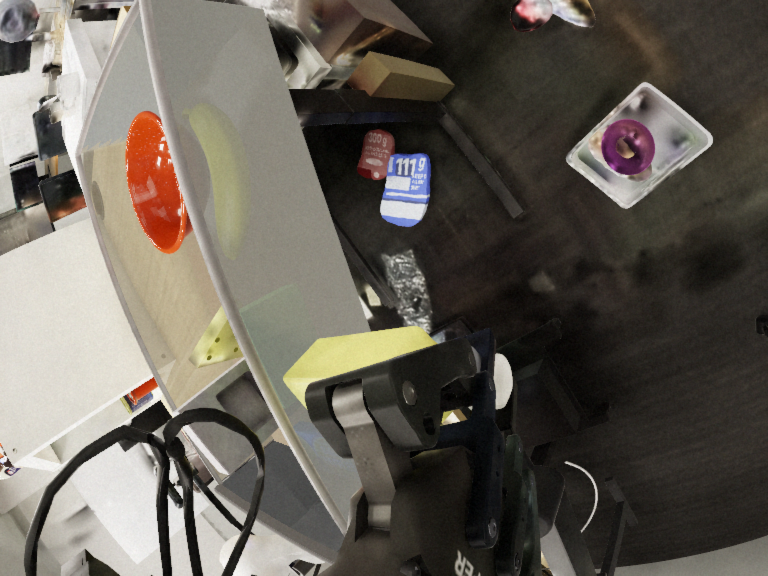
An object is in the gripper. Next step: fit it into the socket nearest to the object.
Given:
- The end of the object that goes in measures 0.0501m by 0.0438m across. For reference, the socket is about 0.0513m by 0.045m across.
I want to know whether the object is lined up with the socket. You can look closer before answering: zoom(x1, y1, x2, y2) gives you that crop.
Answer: zoom(140, 126, 590, 576)
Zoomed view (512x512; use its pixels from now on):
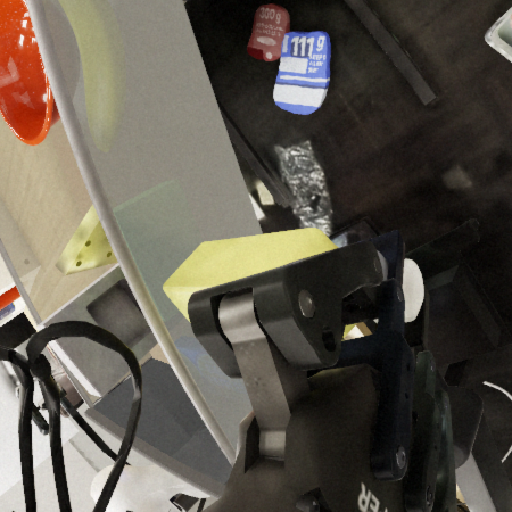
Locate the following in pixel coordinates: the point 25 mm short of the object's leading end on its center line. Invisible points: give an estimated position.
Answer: (232, 292)
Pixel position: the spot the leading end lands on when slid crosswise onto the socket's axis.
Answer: (196, 298)
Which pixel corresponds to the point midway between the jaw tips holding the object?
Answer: (393, 269)
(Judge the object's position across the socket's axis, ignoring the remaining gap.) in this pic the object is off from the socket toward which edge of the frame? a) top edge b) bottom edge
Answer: a
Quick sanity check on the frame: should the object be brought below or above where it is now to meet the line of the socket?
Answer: Below
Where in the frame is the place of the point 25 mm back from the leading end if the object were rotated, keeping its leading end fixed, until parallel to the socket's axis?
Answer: (229, 285)
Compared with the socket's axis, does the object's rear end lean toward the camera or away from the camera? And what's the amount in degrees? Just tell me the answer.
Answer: away, 2°
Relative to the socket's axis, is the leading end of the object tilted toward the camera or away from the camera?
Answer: toward
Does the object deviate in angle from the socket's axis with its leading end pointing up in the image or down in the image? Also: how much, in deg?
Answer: up, 10°
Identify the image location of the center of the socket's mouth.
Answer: (123, 316)
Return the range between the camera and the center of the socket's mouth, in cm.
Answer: 35.8 cm
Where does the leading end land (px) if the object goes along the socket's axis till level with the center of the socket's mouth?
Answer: (130, 311)
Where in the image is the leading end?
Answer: (205, 292)
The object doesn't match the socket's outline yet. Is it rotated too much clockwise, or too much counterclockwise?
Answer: It's rotated too much counterclockwise.
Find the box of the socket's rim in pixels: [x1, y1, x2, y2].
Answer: [84, 276, 159, 357]
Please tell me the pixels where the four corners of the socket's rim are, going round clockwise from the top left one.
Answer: (84, 307), (123, 276), (159, 323), (123, 357)
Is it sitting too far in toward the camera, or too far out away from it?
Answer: Too far out away from it
